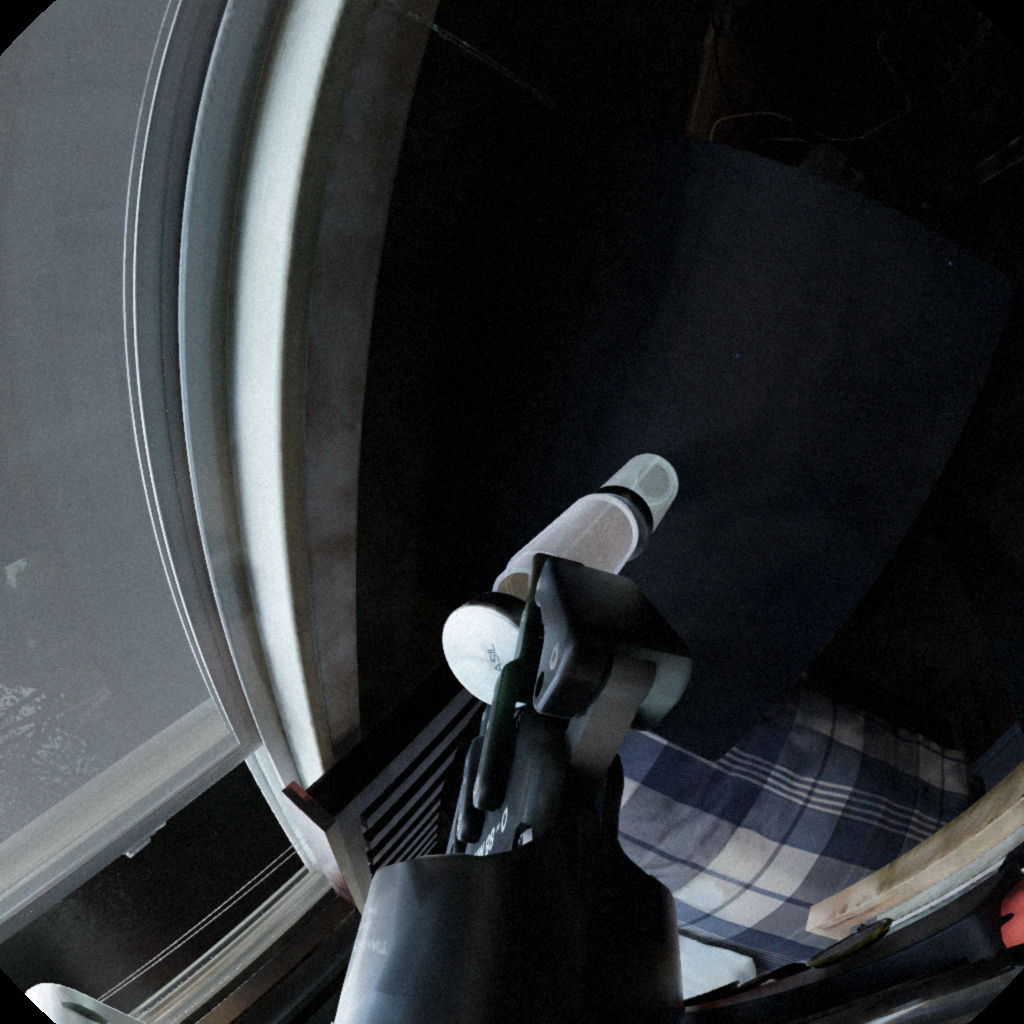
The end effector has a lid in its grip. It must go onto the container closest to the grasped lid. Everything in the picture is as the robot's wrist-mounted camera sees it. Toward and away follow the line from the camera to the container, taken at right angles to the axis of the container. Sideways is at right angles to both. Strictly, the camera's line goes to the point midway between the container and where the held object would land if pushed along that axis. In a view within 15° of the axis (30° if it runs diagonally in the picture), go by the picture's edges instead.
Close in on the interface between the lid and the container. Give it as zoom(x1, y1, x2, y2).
zoom(450, 500, 660, 710)
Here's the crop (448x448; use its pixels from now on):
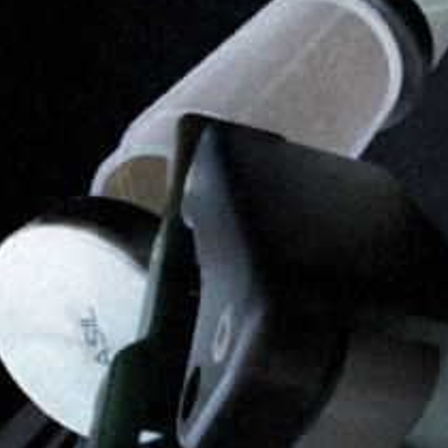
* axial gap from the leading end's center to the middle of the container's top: 24.0 mm
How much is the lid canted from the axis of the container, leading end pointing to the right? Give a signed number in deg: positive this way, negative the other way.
+4.3
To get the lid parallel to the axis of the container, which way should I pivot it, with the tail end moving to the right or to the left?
right
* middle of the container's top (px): (172, 230)
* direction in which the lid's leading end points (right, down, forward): [0.52, -0.26, 0.82]
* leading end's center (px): (125, 306)
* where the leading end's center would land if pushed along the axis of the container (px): (187, 236)
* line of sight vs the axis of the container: 44.8°
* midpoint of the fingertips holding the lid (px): (194, 221)
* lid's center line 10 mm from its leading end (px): (94, 332)
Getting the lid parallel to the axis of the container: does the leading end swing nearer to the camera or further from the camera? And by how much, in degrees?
5.3° nearer
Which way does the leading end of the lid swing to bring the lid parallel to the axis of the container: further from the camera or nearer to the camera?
nearer
